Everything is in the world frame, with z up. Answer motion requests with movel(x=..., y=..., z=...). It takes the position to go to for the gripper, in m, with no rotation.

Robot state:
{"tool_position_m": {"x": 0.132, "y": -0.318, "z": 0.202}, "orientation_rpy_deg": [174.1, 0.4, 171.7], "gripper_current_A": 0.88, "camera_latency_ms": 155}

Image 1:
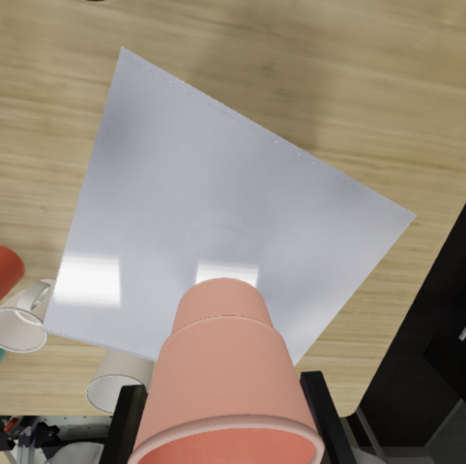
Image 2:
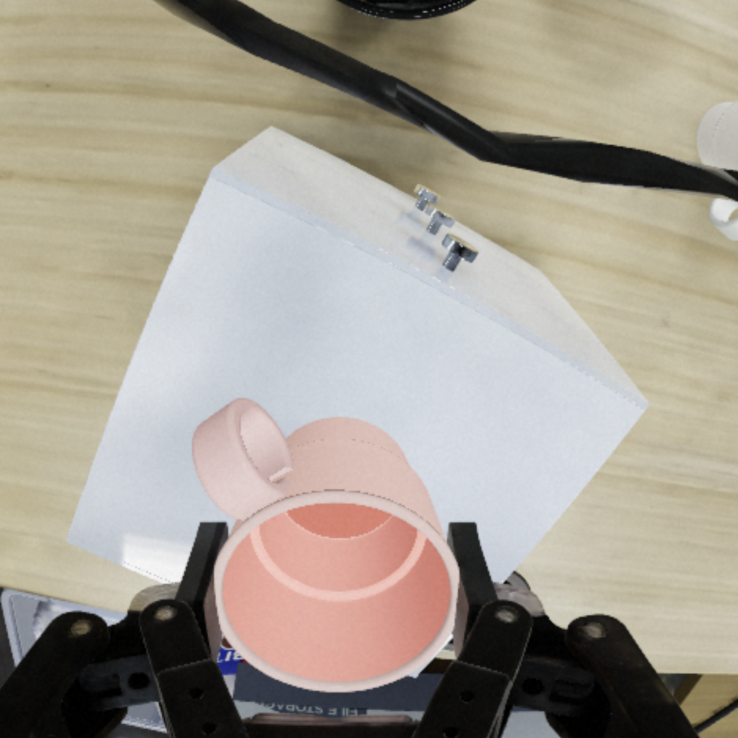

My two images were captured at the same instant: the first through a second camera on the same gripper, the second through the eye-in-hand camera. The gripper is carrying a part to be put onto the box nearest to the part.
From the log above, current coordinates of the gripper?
{"x": 0.132, "y": -0.318, "z": 0.202}
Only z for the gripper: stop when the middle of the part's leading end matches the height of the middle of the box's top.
movel(x=0.132, y=-0.318, z=0.186)
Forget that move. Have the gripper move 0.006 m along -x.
movel(x=0.126, y=-0.318, z=0.202)
